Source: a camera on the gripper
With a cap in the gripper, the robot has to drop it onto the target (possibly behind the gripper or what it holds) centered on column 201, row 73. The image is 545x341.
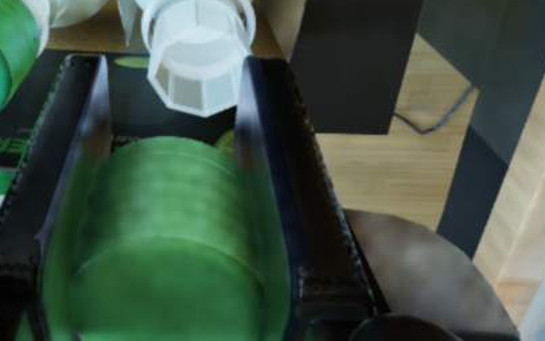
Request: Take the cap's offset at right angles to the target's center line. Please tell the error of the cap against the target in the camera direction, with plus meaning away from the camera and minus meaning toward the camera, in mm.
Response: +9.8 mm
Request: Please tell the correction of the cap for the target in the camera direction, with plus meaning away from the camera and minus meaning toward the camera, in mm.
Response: -9.8 mm
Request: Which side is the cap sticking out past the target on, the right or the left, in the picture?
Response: left
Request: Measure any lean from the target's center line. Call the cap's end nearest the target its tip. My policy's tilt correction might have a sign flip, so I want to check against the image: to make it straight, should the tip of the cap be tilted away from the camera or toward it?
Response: The tip should be tilted toward the camera.
